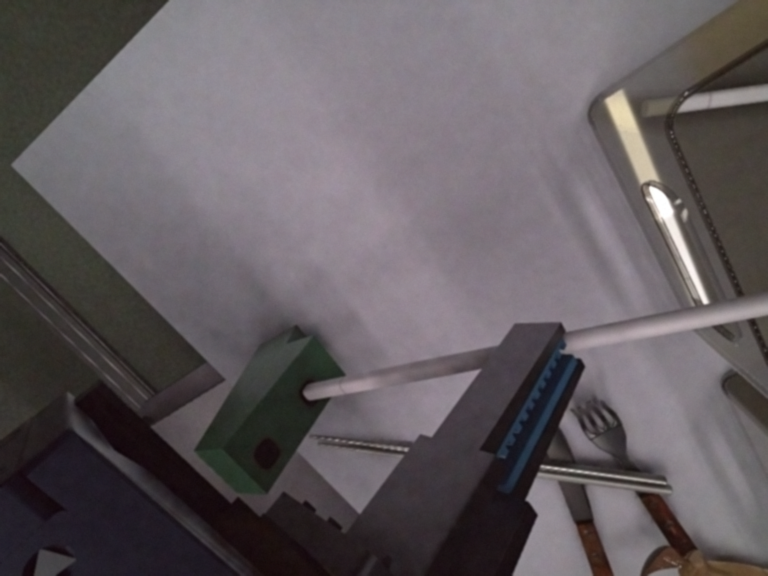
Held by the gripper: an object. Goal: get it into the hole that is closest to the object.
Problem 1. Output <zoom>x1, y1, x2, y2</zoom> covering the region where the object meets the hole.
<zoom>260, 340, 360, 440</zoom>
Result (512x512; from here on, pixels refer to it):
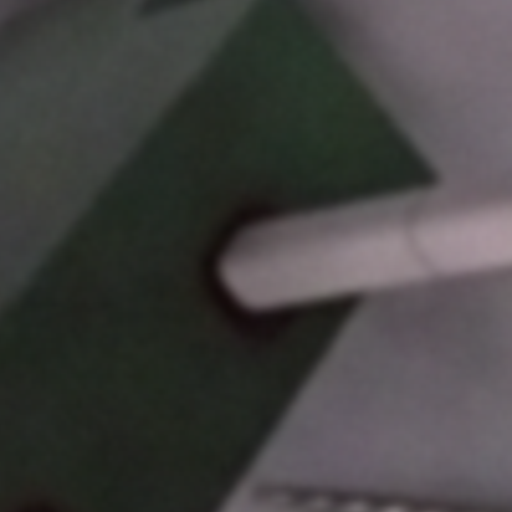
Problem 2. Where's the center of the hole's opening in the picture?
(258, 273)
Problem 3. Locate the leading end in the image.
(248, 268)
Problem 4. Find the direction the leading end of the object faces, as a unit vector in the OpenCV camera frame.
[-0.75, 0.27, 0.60]
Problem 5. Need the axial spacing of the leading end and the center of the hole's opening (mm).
3.8 mm
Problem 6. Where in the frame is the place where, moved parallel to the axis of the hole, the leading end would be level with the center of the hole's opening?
(224, 272)
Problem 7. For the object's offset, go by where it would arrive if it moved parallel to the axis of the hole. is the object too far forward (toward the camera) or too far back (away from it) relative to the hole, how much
too far forward, 4.2 mm
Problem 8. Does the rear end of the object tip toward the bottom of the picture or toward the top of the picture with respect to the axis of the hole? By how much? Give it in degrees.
0°
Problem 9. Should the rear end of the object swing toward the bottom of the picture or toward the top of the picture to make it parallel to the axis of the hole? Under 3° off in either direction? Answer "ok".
ok
